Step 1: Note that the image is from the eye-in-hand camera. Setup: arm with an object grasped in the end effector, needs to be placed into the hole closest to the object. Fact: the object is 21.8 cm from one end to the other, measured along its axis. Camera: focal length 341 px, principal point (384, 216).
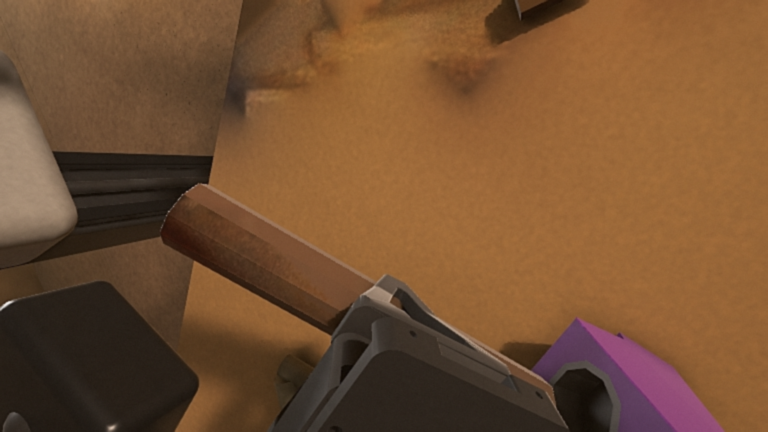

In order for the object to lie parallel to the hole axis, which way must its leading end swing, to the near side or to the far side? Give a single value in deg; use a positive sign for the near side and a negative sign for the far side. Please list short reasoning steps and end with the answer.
If it were straight, the object would be seen about 48° from end-on
It's seen about 52° from end-on
Its rear end leans 52 - 48 = 4° to the far side, so its leading end points to the near side
Answer: -4
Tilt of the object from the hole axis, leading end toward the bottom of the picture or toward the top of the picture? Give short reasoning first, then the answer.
Leading end at (532, 408)
50 mm back along its center line: (460, 367)
If it were straight, that would be at (459, 380)
The difference has a component of 12.4 px toward the top of the picture
At about 1.94 px/mm, that's 12.4 / 1.94 = 6.4 mm
Its rear end leans asin(6.4 / 50) = 7° that way, so its leading end points toward the bottom of the picture
Answer: down
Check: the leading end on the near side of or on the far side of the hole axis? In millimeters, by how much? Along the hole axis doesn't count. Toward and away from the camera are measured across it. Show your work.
Leading end at (532, 408), hole at (578, 405)
Gap along the axis ≈ 4.8 mm
Pushed straight in, it lands at (539, 410)
Its miss has a component of 39.0 px to the far side
Scale that way ≈ 1.55 px/mm
Offset = 39.0 / 1.55 = 25.2 mm
Answer: far side, 25.2 mm
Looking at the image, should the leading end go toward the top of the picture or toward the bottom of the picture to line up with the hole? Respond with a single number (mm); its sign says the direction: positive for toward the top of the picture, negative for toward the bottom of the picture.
10.0
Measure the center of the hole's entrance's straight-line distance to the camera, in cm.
22.5 cm
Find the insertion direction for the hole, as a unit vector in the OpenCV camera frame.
[0.88, 0.42, 0.21]
